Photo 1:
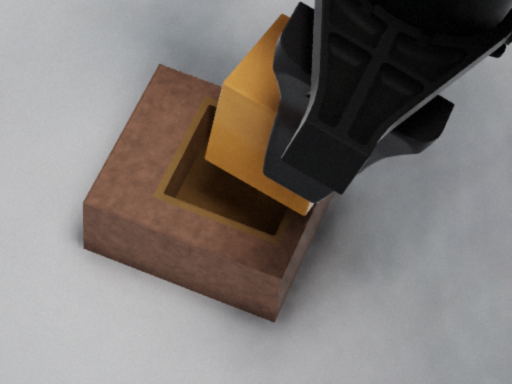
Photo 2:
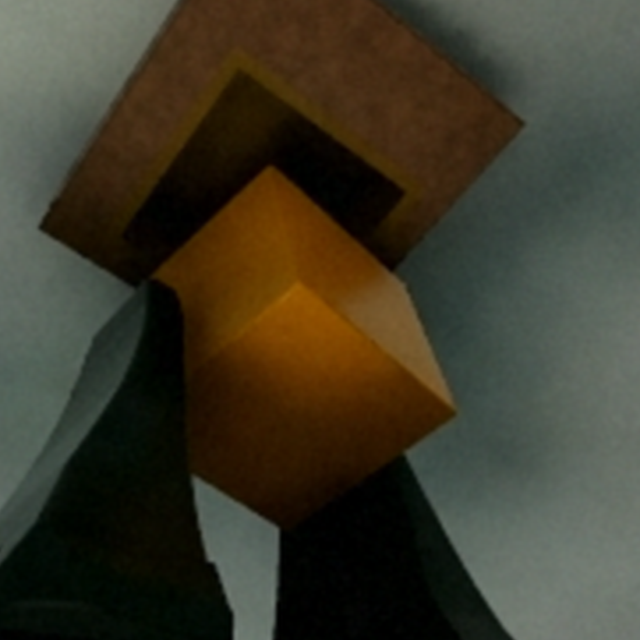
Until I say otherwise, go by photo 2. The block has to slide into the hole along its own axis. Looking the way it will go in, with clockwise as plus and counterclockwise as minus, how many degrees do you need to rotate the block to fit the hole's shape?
-9°
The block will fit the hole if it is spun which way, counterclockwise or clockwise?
counterclockwise
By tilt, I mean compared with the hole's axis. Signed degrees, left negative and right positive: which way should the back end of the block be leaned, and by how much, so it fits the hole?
-3°
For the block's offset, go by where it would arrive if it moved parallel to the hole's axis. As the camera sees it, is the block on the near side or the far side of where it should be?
the far side
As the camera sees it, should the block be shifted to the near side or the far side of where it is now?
the near side
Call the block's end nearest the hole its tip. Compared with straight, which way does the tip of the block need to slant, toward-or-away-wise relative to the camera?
Away from the camera
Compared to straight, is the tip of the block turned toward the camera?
Yes
